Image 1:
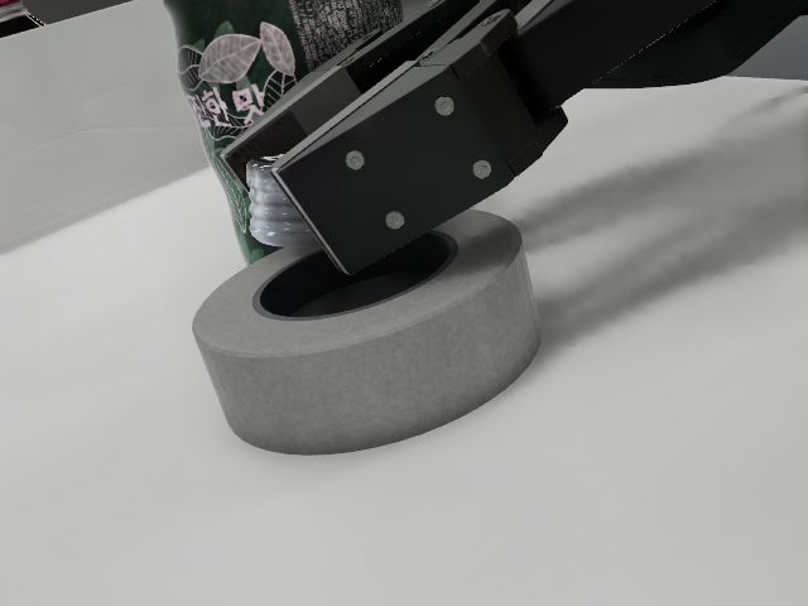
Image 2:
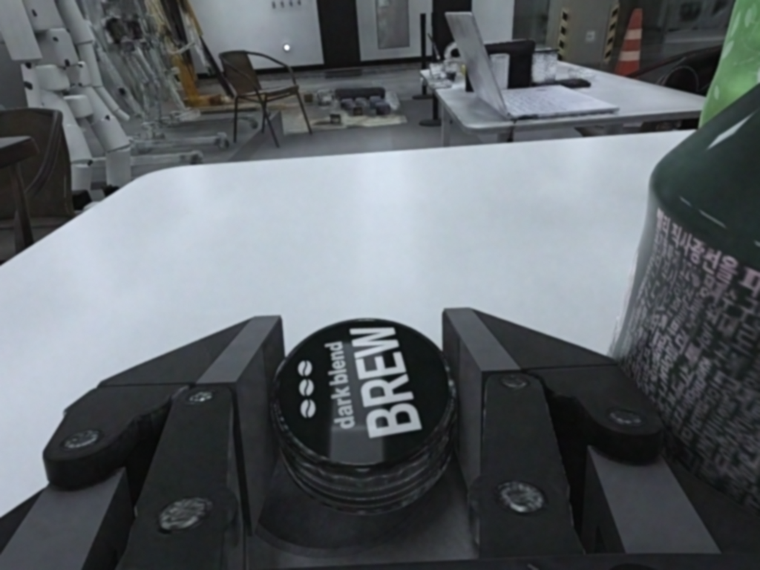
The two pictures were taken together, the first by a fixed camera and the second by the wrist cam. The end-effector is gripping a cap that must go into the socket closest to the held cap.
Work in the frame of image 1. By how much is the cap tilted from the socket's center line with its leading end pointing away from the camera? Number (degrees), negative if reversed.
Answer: -6

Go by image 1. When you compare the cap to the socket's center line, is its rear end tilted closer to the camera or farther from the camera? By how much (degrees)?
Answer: 6 deg farther

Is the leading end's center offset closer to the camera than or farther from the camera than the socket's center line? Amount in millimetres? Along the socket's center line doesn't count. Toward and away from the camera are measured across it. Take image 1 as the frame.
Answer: 7 mm farther

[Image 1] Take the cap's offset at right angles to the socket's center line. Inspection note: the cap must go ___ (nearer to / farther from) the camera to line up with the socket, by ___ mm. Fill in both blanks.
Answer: Nearer to, 7 mm

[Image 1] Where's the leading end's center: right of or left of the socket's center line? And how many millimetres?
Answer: 2 mm left

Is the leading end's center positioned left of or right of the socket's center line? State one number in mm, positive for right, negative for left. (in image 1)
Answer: -2

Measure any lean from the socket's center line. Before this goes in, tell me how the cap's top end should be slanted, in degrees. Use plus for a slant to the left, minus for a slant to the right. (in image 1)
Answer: +12°
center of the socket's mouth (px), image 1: (354, 271)
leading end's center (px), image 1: (335, 231)
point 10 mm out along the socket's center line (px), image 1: (342, 230)
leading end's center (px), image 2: (367, 429)
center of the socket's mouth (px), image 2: (338, 454)
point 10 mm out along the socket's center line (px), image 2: (333, 423)
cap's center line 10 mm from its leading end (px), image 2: (365, 404)
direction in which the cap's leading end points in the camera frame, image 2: [0.03, 0.74, 0.67]
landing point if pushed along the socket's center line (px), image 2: (370, 454)
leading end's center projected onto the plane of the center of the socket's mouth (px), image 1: (345, 263)

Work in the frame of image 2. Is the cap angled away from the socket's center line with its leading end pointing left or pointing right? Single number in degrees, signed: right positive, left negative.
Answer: 0

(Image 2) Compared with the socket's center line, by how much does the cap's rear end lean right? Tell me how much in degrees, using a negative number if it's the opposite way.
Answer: 0
